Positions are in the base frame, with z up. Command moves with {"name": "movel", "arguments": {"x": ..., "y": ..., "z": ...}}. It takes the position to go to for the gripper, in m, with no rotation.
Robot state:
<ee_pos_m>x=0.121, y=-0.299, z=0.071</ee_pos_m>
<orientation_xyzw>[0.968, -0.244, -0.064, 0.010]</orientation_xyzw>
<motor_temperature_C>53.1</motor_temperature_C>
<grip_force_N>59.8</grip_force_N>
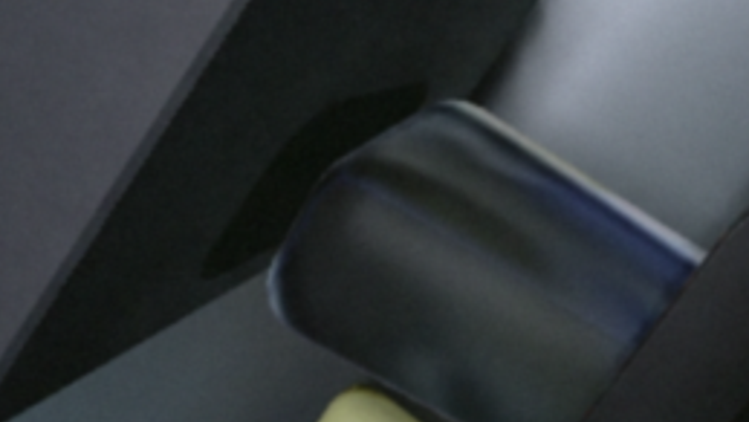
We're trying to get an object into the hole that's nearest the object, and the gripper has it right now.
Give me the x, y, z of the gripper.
x=0.121, y=-0.299, z=0.071
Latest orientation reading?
[0.968, -0.244, -0.064, 0.010]
